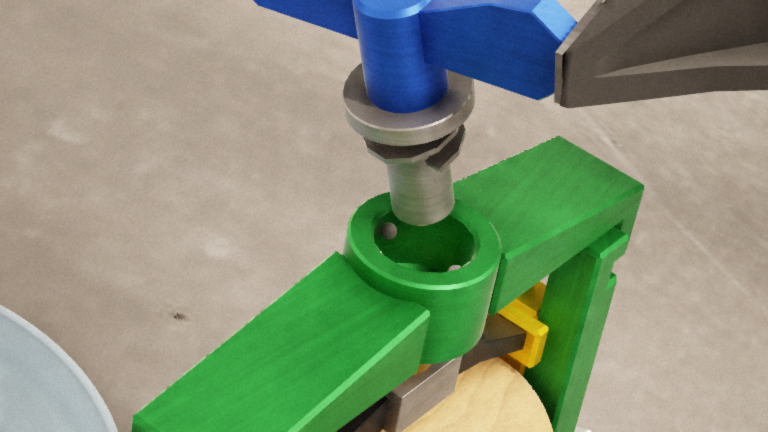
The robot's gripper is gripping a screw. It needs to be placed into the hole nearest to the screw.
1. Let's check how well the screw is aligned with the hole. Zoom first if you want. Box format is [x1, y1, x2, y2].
[230, 10, 600, 380]
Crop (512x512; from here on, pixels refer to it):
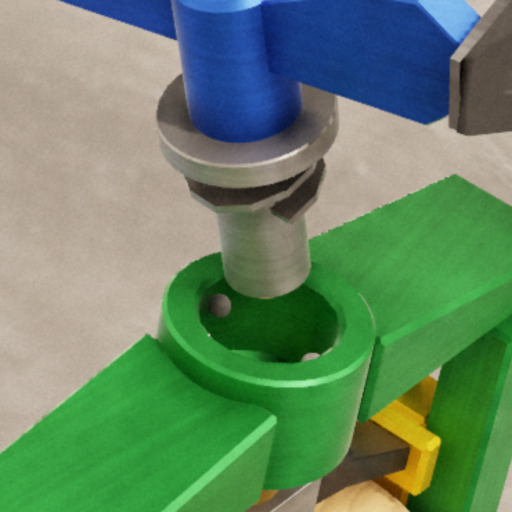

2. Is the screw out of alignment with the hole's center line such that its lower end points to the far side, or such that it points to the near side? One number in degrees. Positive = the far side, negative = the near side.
7

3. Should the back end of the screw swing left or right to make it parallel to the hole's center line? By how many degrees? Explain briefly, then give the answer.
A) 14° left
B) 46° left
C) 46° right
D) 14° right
Lower end at (268, 276)
30 mm back along its center line: (245, 108)
If it were straight, that would be at (304, 96)
The difference has a component of 54.8 px left
At about 7.64 px/mm, that's 54.8 / 7.64 = 7.2 mm
Its back end leans asin(7.2 / 30) = 14° that way, so its lower end points right
Answer: D

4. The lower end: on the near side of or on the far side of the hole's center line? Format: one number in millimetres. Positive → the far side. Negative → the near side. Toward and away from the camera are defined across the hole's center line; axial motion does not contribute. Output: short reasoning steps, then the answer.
Lower end at (268, 276), hole at (270, 313)
Gap along the axis ≈ 4.1 mm
Pushed straight in, it lands at (263, 299)
Its miss has a component of 12.8 px to the far side
Scale that way ≈ 4.41 px/mm
Offset = 12.8 / 4.41 = 2.9 mm
Answer: 2.9

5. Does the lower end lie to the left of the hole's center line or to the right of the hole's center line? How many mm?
Left, 1.2 mm

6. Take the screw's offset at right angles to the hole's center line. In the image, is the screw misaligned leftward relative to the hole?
Yes

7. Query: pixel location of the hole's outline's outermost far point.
(278, 270)

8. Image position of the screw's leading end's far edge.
(273, 246)

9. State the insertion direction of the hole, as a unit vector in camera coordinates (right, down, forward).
[-0.14, 0.78, 0.61]

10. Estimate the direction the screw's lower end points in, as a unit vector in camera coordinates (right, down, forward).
[0.11, 0.73, 0.68]
